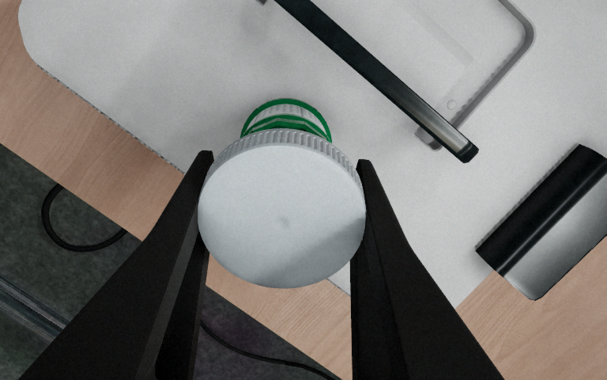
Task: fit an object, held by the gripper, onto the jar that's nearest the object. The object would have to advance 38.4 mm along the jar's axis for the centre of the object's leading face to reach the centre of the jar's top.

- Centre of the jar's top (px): [284, 173]
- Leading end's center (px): [283, 203]
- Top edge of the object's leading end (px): [281, 128]
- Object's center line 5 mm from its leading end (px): [282, 214]
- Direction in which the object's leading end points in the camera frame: [0.01, -0.48, 0.88]
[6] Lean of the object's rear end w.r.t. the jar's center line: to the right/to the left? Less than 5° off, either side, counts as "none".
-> none
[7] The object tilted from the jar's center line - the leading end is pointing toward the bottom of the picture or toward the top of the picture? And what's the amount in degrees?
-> Up, 12°
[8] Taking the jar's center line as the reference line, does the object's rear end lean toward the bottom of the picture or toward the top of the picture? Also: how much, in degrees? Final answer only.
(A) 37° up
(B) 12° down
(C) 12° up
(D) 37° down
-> B
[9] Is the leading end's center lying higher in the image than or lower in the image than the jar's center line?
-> Higher
